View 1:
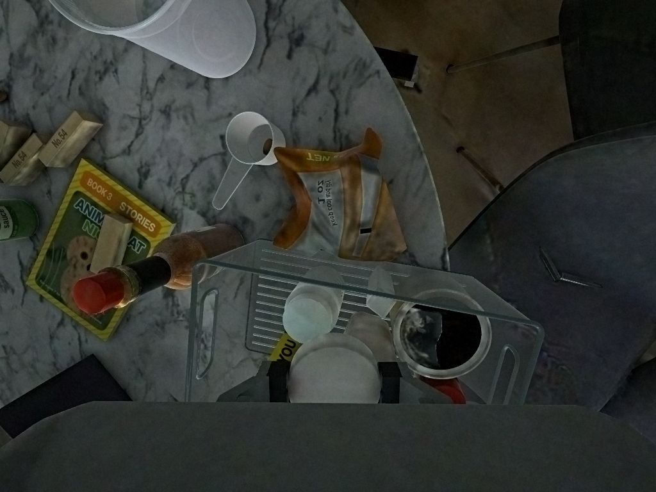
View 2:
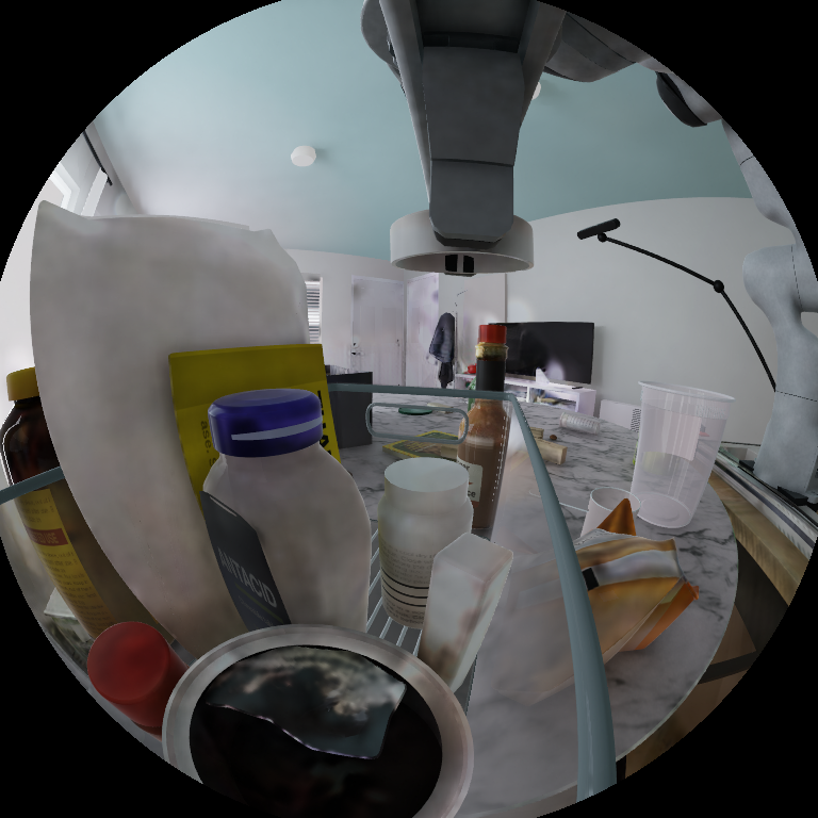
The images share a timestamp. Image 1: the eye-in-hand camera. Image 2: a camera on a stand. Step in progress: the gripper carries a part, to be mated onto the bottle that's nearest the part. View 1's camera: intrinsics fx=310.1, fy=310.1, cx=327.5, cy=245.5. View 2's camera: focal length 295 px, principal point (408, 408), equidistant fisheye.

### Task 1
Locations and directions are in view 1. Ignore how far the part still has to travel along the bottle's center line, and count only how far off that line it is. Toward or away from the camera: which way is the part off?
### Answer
Toward the camera
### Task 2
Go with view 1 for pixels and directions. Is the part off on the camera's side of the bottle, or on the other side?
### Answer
the camera's side
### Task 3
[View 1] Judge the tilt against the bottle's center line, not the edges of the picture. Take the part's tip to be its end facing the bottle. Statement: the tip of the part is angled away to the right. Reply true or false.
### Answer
false
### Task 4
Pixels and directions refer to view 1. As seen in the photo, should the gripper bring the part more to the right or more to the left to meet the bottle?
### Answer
It should bring it more to the left.
